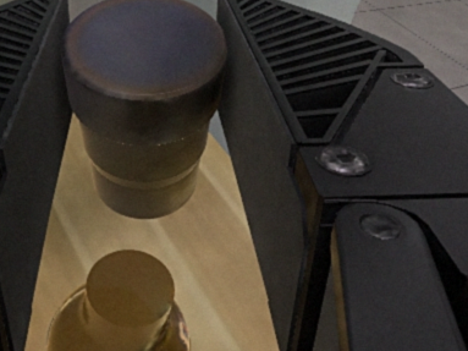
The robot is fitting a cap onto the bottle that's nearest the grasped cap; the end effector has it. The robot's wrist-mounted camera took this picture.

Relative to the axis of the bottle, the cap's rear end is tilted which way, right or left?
left
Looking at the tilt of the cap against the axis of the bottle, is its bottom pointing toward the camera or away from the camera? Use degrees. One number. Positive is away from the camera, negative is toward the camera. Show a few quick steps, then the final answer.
Bottom at (145, 175)
30 mm back along its center line: (143, 92)
If it were straight, that would be at (163, 80)
The difference has a component of 13.4 px toward the camera
At about 2.62 px/mm, that's 13.4 / 2.62 = 5.1 mm
Its rear end leans asin(5.1 / 30) = 10° that way, so its bottom points away from the camera
=> 10
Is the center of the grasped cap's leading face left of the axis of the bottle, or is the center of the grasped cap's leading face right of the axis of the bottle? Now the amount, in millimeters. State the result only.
left, 1.9 mm
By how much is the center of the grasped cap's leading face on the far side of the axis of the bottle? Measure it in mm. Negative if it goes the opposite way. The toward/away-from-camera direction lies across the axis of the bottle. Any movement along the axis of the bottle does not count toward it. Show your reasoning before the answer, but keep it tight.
Bottom at (145, 175), bottle at (130, 286)
Gap along the axis ≈ 33.3 mm
Pushed straight on, it lands at (129, 255)
Its miss has a component of 29.7 px away from the camera
Scale that way ≈ 2.95 px/mm
Offset = 29.7 / 2.95 = 10.1 mm
=> 10.1
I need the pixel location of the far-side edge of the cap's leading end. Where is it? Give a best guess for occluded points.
(152, 136)
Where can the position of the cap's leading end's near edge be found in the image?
(137, 220)
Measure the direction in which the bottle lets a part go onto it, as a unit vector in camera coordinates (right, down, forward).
[-0.15, 0.78, 0.61]
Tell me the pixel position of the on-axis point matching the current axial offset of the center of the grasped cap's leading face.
(147, 205)
